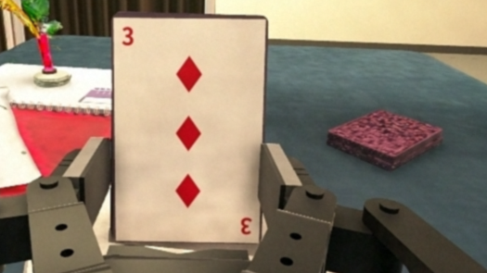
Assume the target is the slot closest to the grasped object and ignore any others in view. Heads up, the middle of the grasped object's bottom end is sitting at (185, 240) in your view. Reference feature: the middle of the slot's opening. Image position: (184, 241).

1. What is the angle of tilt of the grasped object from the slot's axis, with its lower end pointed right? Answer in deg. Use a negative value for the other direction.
-1
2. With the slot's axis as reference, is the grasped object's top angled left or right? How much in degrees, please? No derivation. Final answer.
Right, 1°
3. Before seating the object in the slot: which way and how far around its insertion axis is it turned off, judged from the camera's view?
counterclockwise 5°
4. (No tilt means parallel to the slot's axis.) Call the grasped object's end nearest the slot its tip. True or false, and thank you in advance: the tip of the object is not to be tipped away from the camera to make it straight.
False
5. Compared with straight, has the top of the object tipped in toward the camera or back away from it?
It has tipped 13 degrees back away from the camera.
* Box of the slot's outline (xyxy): [108, 226, 266, 257]
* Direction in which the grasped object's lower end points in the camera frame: [-0.02, 0.99, 0.11]
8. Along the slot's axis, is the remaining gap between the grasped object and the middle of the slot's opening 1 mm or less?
Yes
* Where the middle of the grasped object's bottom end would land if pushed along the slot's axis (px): (185, 241)
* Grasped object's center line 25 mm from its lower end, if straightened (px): (186, 187)
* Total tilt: 13°
